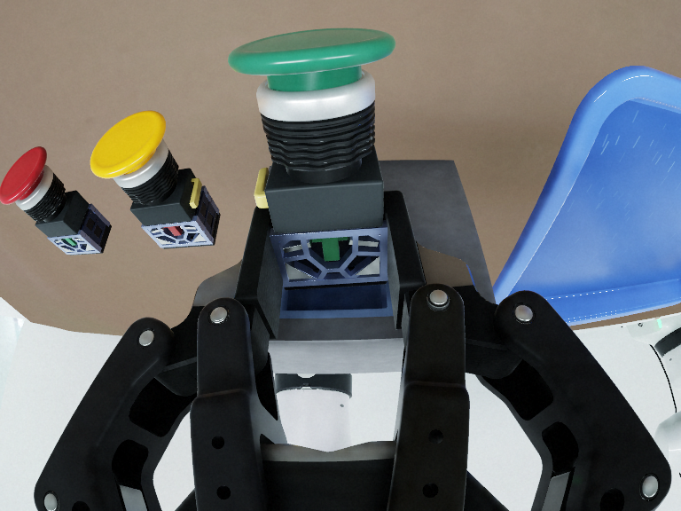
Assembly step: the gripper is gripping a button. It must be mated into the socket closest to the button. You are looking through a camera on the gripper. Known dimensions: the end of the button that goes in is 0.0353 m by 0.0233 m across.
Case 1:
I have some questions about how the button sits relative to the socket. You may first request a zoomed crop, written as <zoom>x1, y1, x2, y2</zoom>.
<zoom>130, 10, 550, 430</zoom>
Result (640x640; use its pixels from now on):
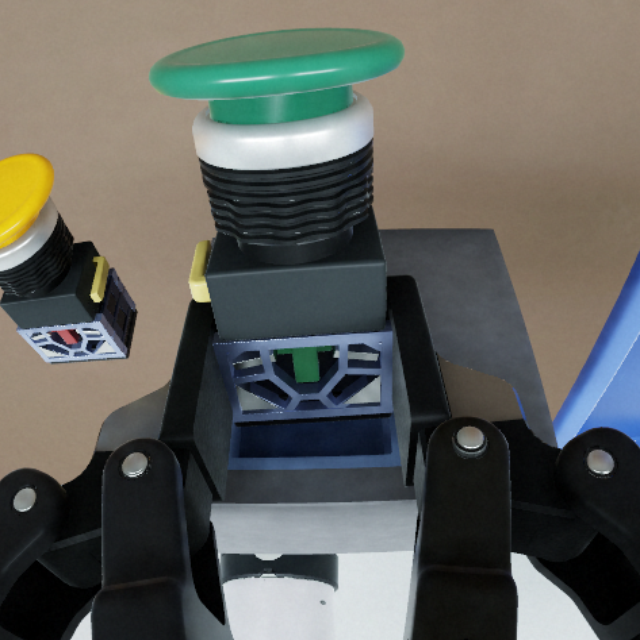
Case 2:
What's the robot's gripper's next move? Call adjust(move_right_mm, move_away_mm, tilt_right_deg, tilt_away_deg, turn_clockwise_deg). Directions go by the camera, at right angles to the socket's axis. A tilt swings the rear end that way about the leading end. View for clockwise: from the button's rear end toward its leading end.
adjust(-2.5, -0.3, -1, -11, 2)
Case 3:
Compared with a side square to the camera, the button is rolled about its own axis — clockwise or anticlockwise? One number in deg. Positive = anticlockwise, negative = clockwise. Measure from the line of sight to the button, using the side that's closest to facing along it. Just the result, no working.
-4
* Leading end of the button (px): [312, 389]
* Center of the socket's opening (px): [304, 403]
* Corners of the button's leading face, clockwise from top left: [242, 362], [381, 353], [392, 419], [234, 428]
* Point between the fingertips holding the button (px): [306, 317]
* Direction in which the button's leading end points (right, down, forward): [0.07, 0.71, 0.70]
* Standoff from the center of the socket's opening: 5 mm
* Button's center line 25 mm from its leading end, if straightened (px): [303, 319]
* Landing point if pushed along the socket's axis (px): [313, 401]
